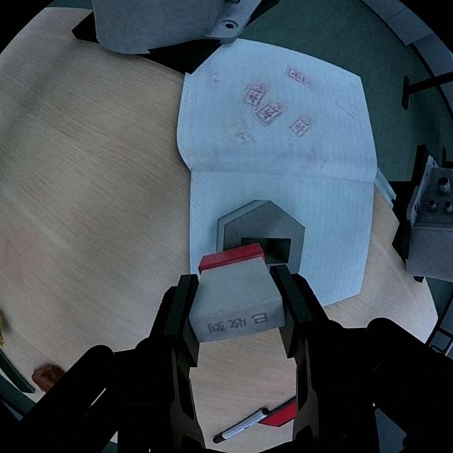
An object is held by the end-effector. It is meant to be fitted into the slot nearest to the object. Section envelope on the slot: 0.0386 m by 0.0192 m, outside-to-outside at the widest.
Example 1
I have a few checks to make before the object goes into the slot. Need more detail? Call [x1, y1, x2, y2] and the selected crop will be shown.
[120, 180, 360, 420]
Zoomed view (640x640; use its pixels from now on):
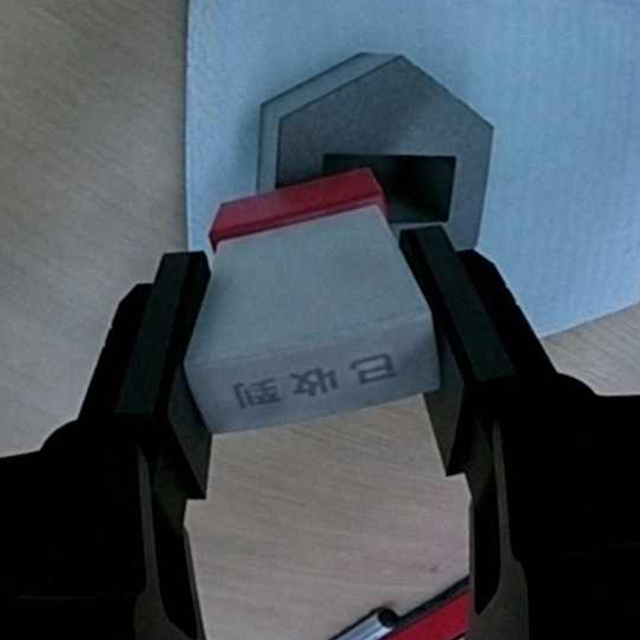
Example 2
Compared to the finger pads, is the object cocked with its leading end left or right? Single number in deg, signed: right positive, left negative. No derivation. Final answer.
0
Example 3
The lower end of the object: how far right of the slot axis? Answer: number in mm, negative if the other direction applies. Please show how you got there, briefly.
Leading end at (302, 219), slot at (390, 190)
Gap along the axis ≈ 5.1 mm
Pushed straight in, it lands at (297, 212)
Its miss has a component of 92.1 px left
Scale that way ≈ 3.66 px/mm
Offset = 92.1 / 3.66 = 25.2 mm
Answer: -25.2
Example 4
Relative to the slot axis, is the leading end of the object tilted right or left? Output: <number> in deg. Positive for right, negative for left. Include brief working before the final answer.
Leading end at (302, 219)
50 mm back along its center line: (310, 326)
If it were straight, that would be at (369, 316)
The difference has a component of 57.6 px left
At about 6.05 px/mm, that's 57.6 / 6.05 = 9.5 mm
Its back end leans asin(9.5 / 50) = 11° that way, so its leading end points right
Answer: 11
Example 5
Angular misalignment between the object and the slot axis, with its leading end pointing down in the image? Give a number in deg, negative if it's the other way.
-1
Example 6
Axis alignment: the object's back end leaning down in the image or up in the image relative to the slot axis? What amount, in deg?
down, 1 degree
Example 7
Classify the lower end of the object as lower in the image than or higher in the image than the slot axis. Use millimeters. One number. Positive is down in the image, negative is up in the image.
4.6
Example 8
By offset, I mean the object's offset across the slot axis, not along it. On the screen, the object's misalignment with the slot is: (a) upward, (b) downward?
(b) downward
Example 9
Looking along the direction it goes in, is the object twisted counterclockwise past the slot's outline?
Yes.
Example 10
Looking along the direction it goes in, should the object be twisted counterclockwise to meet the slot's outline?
No.
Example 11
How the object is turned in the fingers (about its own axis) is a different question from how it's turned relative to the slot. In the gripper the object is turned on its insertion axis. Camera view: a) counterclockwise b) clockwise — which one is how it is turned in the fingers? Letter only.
a
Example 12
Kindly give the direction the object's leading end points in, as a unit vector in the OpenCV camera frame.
[0.01, -0.17, 0.99]
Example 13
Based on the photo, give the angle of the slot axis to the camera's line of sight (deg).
27 degrees
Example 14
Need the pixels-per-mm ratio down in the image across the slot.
3.6
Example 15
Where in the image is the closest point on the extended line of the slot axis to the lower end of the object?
(397, 195)
